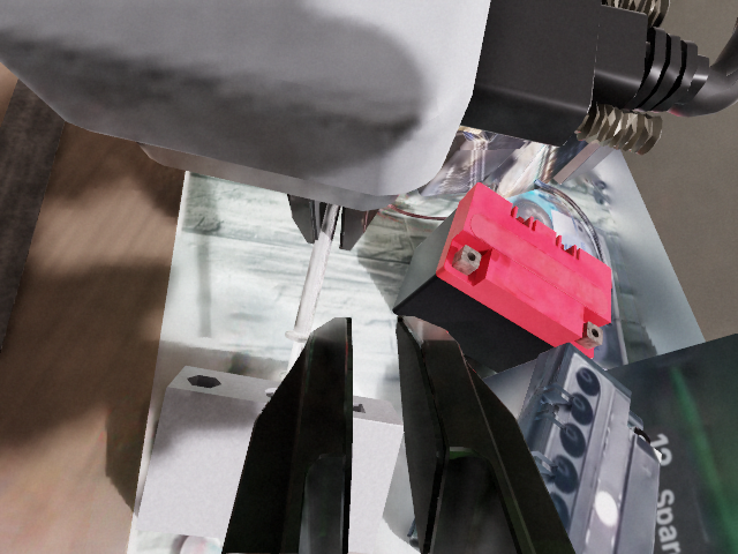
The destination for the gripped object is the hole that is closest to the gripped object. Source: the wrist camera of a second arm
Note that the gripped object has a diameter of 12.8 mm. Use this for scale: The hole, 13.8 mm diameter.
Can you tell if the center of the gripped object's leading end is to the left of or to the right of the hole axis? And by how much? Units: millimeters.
right, 2.2 mm
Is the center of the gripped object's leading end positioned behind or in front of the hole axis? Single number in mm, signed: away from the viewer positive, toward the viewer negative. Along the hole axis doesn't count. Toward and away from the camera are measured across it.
-3.3
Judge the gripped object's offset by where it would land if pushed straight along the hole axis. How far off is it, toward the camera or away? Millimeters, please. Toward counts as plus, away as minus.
+3.3 mm
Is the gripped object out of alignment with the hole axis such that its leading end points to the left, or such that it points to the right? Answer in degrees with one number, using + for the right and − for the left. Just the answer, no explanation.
0
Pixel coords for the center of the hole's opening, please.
(281, 394)
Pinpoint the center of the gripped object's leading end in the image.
(290, 378)
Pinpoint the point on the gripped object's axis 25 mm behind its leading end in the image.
(304, 320)
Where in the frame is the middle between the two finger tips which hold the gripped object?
(327, 243)
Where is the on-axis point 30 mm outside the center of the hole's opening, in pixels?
(297, 325)
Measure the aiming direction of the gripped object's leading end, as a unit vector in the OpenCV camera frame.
[-0.24, 0.97, 0.07]
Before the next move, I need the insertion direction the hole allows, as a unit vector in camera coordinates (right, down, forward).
[-0.24, 0.97, 0.06]
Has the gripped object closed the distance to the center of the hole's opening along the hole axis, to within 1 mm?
no
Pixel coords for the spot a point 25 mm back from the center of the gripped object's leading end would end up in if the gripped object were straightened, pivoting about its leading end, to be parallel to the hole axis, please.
(304, 320)
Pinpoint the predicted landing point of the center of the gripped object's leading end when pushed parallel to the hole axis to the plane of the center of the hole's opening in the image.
(285, 398)
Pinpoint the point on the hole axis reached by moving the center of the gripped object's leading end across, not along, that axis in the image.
(285, 375)
